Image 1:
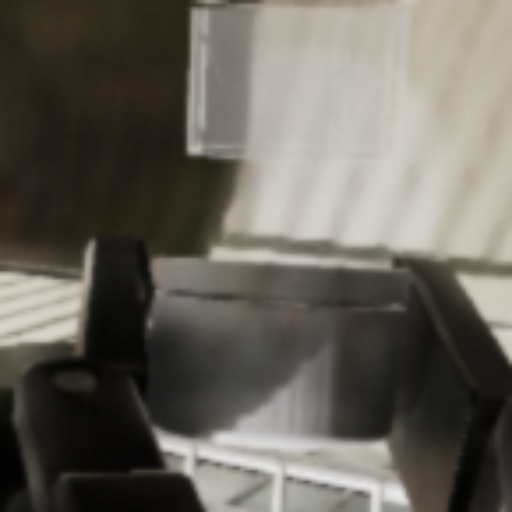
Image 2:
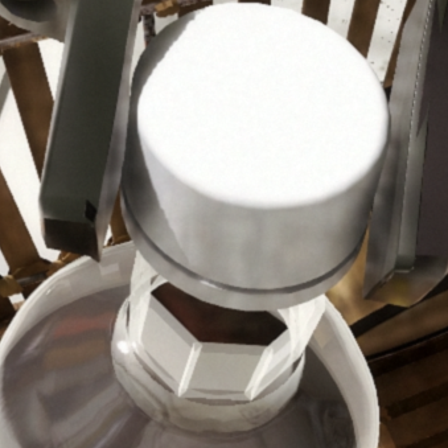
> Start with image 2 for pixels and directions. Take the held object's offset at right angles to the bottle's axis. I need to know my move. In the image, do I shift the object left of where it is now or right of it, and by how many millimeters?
Right of it, 1.5 mm
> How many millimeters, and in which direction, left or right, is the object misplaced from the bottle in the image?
1.5 mm, left
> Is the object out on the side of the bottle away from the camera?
Yes
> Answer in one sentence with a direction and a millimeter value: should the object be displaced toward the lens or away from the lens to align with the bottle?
It should be displaced 2.2 mm toward the lens.
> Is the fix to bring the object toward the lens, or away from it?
Toward the lens, 2.2 mm.
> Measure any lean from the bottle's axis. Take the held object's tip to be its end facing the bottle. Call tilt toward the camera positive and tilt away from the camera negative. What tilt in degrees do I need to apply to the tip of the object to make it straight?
-8°
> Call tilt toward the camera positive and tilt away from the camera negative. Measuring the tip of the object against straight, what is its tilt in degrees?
+8°
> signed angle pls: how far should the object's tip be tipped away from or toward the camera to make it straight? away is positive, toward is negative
+8°
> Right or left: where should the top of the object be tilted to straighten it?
right
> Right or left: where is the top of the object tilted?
left
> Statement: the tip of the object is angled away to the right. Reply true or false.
true
